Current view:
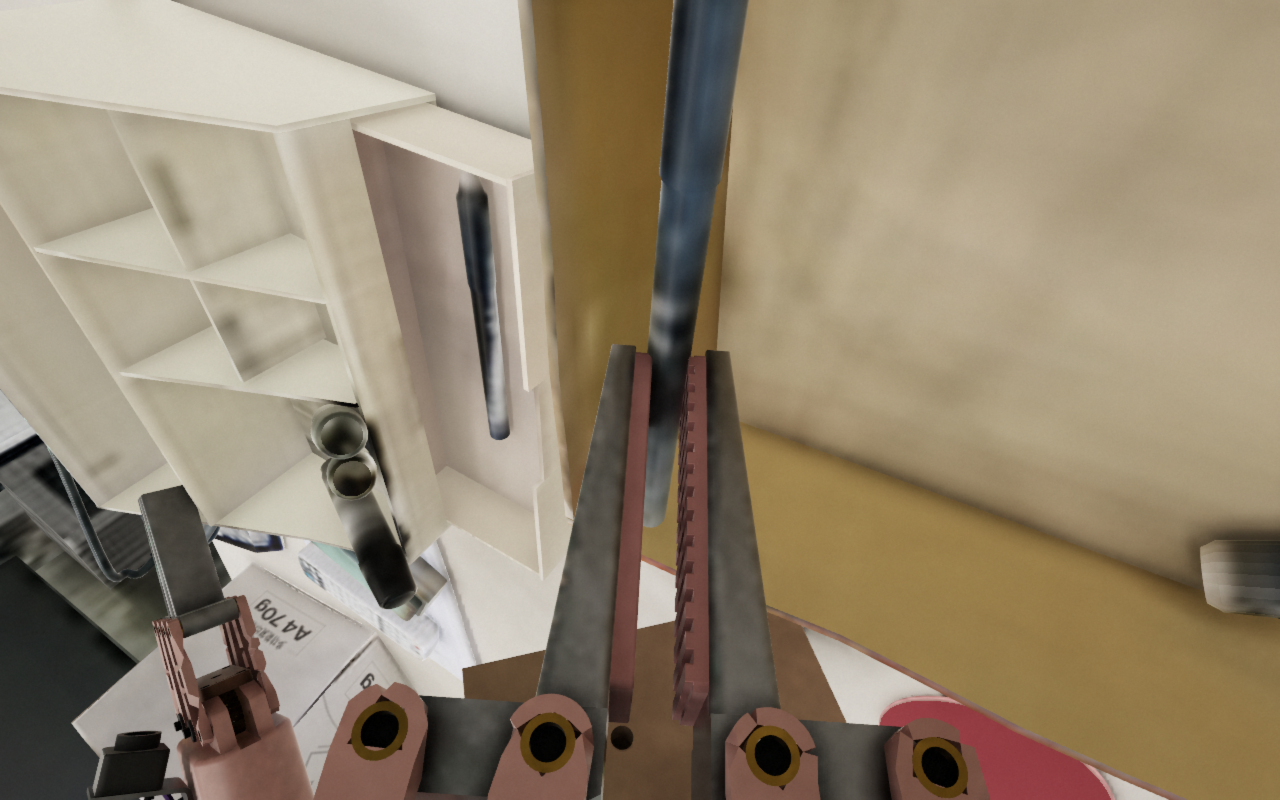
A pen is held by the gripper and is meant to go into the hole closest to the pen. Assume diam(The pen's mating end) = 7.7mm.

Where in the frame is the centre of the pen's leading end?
(649, 515)

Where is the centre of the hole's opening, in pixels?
(622, 737)

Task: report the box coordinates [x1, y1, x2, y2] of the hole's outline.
[610, 725, 633, 749]

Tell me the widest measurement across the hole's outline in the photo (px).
24 px

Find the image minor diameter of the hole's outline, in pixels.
23 px

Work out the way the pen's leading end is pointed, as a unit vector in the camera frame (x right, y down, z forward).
[-0.05, 0.63, 0.77]

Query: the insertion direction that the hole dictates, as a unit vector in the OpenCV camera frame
[-0.07, 0.71, 0.70]

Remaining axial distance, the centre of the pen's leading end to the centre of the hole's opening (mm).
125.4 mm

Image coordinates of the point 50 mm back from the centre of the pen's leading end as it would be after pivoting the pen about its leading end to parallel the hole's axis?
(669, 362)

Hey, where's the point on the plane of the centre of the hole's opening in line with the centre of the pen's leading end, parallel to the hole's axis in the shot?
(624, 712)

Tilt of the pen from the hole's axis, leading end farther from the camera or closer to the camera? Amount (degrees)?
farther, 6°

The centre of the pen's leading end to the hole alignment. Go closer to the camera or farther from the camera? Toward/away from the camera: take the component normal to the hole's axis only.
closer
